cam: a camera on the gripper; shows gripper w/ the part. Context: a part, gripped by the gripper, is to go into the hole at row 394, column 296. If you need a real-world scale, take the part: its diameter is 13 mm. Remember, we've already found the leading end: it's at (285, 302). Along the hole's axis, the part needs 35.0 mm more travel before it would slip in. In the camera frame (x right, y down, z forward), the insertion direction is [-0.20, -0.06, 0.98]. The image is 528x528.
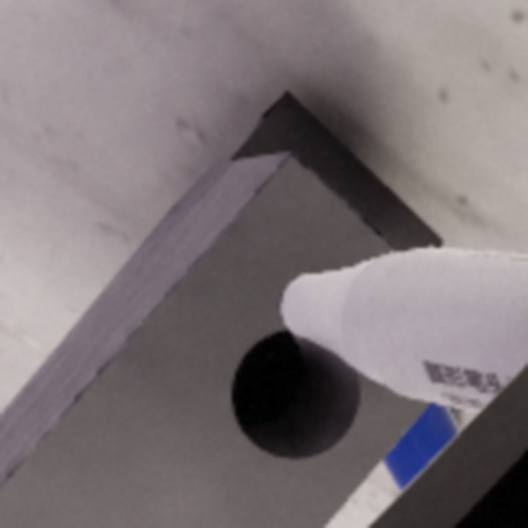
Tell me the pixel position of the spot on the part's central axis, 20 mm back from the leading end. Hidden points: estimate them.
(385, 317)
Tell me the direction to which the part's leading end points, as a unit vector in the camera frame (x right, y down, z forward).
[-0.46, -0.08, 0.88]
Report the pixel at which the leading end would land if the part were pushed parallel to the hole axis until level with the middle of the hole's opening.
(229, 287)
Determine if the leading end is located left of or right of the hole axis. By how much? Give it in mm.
8 mm left
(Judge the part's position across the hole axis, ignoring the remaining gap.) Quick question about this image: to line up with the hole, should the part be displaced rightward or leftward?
It should be displaced rightward.
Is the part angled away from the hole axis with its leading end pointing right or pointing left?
left
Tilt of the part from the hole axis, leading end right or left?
left
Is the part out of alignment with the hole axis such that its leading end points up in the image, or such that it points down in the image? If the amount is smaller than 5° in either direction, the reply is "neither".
neither
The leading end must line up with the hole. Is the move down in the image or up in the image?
down
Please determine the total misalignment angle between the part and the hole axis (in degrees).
16.0
